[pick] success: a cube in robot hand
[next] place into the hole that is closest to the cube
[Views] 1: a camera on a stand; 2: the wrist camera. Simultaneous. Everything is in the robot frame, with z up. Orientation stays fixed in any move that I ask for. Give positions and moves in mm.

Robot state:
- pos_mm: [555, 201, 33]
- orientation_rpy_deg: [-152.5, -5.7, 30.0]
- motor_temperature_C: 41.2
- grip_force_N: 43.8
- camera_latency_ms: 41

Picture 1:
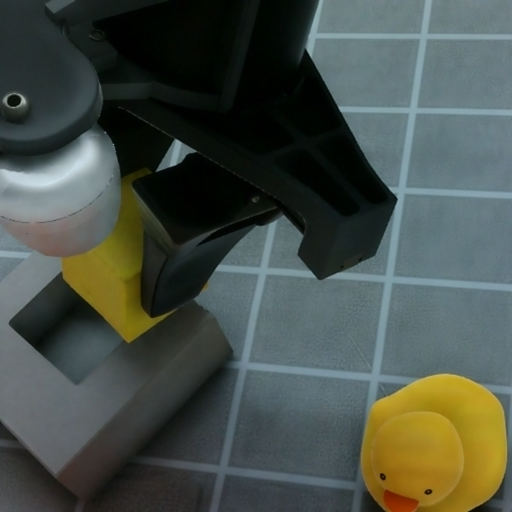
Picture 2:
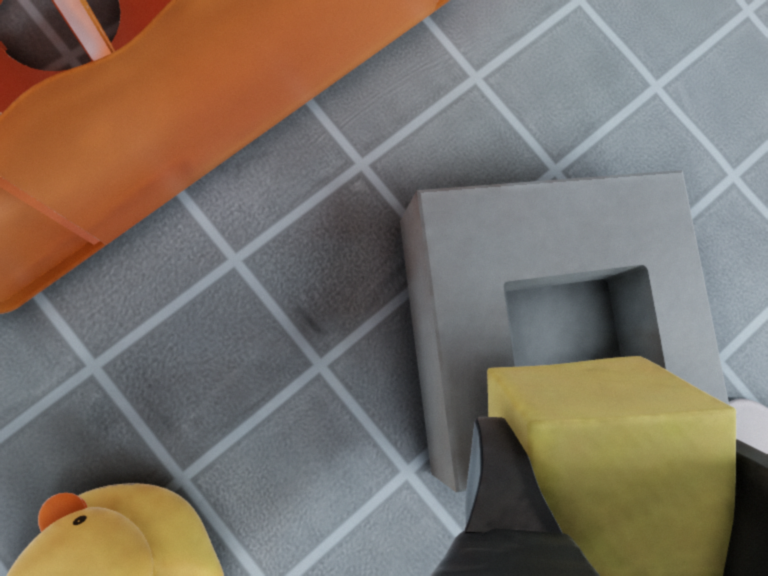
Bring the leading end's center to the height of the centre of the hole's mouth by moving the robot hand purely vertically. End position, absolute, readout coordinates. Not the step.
[555, 201, 20]

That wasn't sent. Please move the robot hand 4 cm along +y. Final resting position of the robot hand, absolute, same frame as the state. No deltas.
[555, 241, 33]
